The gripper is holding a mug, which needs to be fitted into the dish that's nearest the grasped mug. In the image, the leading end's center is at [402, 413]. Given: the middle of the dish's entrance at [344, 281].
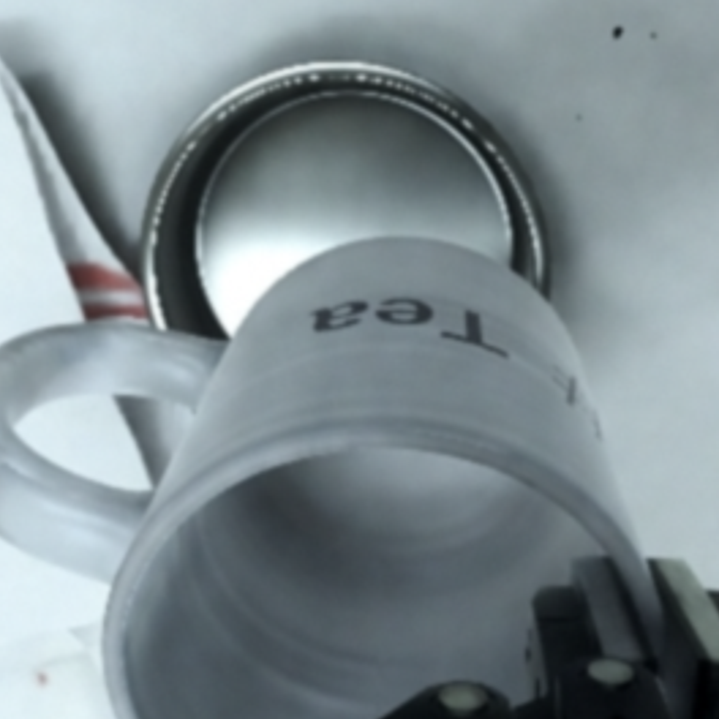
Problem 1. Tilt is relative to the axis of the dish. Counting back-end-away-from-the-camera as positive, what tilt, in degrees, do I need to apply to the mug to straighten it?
-3 degrees
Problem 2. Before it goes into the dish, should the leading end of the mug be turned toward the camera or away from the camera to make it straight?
away
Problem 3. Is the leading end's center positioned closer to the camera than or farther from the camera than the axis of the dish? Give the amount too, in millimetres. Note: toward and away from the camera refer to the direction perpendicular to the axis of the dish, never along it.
19.2 mm farther
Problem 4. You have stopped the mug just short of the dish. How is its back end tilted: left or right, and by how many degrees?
Right, 2°
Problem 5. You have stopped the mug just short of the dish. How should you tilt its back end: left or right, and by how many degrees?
Left, 2°
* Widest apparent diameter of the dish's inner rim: 383 px
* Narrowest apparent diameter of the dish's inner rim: 367 px
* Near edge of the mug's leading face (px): [447, 239]
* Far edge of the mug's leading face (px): [363, 562]
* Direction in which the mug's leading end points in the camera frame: [0.02, -0.46, 0.89]
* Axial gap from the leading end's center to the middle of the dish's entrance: 25.9 mm
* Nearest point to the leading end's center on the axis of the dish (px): [332, 311]
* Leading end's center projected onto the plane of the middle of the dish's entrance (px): [407, 375]
